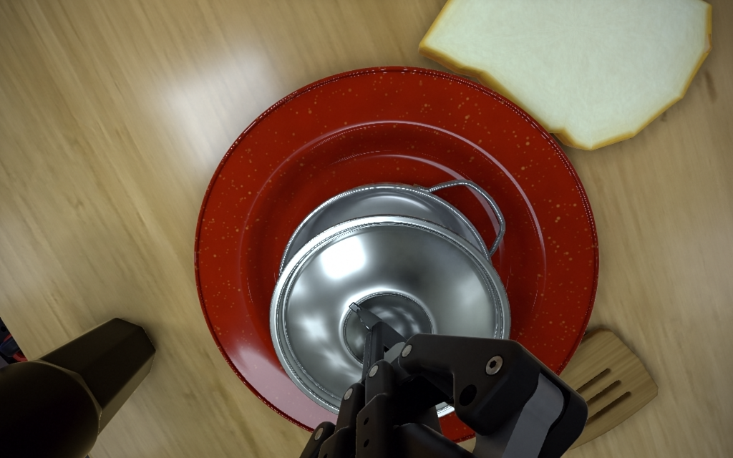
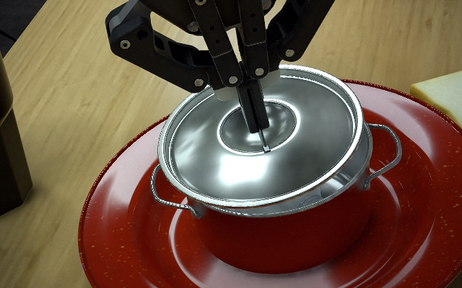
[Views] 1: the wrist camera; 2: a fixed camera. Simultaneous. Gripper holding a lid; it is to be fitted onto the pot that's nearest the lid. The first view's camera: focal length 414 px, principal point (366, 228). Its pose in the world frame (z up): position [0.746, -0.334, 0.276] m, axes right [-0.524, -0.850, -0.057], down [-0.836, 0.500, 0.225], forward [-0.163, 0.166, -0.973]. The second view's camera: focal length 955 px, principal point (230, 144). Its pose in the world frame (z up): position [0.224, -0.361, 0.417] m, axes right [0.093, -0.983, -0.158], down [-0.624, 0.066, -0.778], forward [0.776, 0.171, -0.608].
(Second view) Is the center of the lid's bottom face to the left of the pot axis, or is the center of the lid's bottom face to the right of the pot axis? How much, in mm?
Left, 5 mm
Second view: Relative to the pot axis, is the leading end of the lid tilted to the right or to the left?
Right
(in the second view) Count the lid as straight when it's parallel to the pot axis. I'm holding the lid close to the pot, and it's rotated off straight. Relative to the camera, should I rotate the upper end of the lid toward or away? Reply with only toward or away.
away
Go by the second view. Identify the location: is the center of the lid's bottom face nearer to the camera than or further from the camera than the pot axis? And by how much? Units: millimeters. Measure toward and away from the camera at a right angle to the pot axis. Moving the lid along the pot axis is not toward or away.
Nearer, 9 mm
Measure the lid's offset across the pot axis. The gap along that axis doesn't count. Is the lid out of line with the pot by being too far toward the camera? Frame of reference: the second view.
Yes
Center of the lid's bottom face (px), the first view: (388, 324)
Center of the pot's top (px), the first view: (384, 293)
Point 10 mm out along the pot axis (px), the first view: (384, 300)
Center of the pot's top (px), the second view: (271, 147)
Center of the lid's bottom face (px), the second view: (260, 137)
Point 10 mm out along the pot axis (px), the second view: (269, 134)
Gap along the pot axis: 16 mm
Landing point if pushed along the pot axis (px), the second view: (264, 158)
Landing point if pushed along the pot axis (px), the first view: (388, 310)
